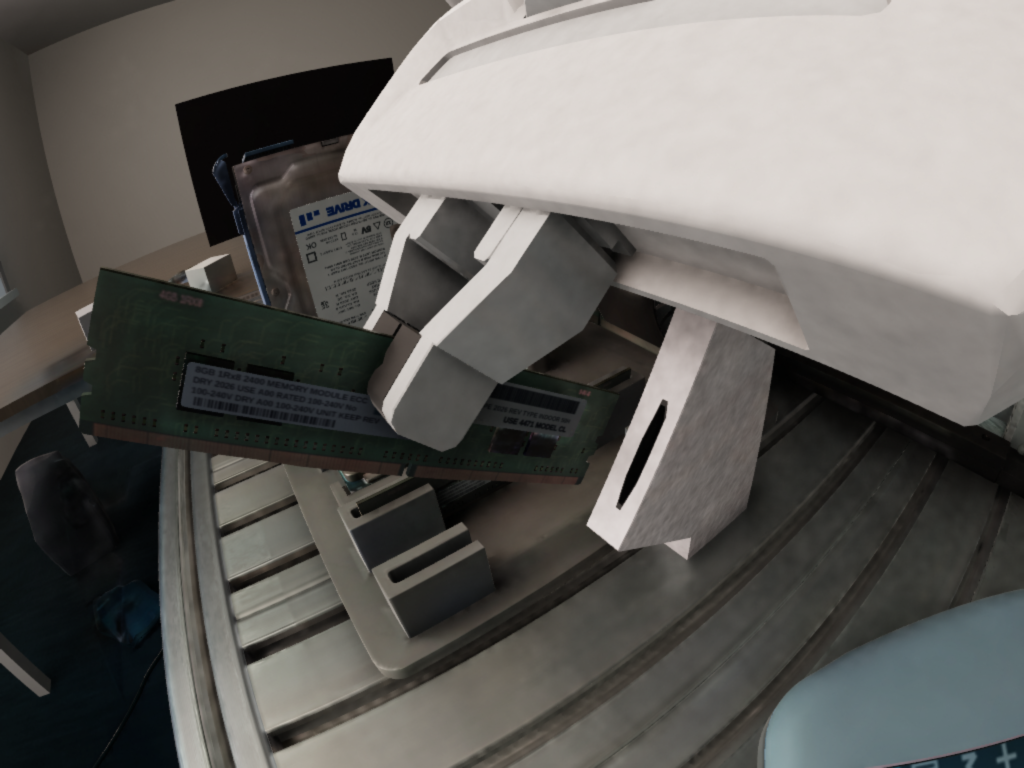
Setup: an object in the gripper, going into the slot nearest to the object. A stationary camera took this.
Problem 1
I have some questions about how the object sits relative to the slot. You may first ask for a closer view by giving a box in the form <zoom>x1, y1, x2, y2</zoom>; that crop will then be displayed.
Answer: <zoom>130, 90, 730, 690</zoom>
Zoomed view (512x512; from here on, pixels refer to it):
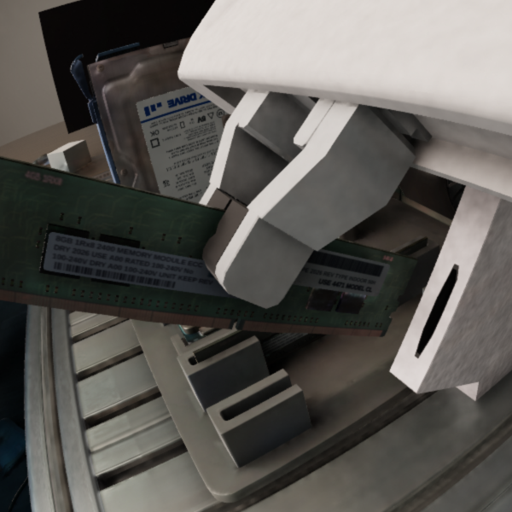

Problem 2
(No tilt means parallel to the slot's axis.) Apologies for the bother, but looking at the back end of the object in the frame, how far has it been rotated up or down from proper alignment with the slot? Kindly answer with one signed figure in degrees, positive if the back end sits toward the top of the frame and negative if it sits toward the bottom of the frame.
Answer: +2°

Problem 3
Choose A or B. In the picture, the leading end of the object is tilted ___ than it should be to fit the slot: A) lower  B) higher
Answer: A

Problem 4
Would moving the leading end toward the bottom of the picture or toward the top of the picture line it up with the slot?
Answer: down

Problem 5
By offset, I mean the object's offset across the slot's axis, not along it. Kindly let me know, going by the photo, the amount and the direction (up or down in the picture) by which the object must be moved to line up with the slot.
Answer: Down, 4.1 mm

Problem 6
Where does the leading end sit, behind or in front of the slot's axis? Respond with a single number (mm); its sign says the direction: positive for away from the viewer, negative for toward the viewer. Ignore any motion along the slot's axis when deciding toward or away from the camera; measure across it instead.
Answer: 15.8

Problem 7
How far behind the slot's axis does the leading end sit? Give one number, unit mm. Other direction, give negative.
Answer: 15.8

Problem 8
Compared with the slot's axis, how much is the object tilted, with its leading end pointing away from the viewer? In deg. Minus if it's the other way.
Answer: 1

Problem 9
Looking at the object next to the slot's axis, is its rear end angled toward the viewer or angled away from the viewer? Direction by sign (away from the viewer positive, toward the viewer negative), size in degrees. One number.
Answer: -1
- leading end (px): (399, 298)
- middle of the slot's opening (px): (436, 312)
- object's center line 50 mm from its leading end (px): (285, 281)
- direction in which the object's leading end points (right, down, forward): [0.75, 0.17, 0.64]

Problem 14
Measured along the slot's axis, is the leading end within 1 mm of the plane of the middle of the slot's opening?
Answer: yes
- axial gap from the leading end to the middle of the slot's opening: 1.0 mm
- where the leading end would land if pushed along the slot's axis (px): (401, 298)
